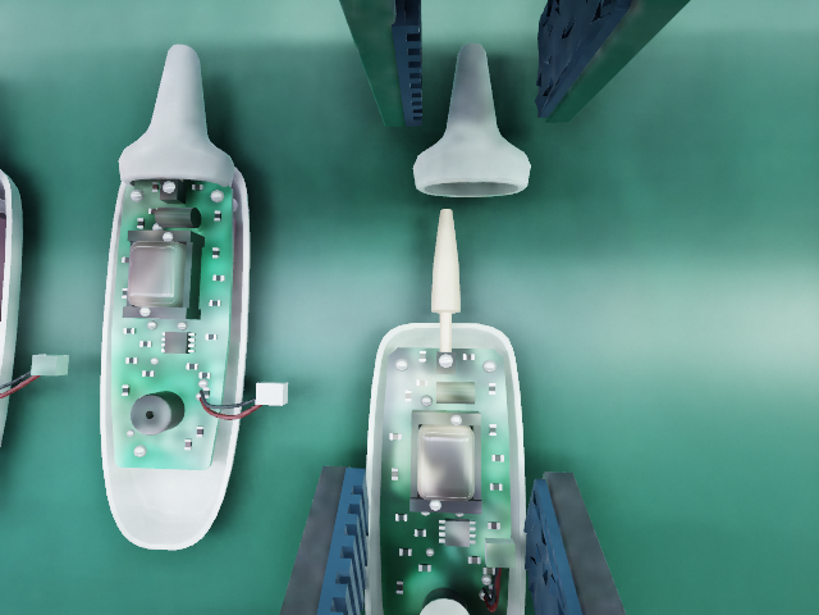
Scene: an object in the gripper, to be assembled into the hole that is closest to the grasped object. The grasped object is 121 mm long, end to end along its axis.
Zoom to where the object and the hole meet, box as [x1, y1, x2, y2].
[330, 120, 590, 380]
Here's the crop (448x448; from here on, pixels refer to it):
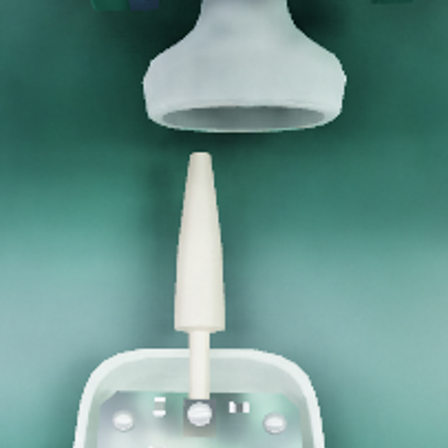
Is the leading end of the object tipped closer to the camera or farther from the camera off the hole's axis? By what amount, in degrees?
Farther, 4.7 degrees
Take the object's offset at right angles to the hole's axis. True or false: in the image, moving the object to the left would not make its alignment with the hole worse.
False
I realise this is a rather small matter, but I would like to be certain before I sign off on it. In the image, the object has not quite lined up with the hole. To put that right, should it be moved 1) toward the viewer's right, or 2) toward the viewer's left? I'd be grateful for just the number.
1
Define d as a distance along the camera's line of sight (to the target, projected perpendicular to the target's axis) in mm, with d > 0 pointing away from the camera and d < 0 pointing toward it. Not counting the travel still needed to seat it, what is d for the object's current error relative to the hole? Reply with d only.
3
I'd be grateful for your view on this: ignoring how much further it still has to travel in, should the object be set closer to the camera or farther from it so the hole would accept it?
closer
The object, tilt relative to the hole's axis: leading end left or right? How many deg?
Left, 0.3 degrees
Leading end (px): [200, 155]
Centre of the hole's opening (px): [243, 117]
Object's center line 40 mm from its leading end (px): [198, 445]
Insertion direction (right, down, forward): [0.01, -1.00, 0.06]
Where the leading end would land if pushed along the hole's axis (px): [200, 124]
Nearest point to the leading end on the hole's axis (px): [242, 149]
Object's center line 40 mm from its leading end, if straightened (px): [198, 443]
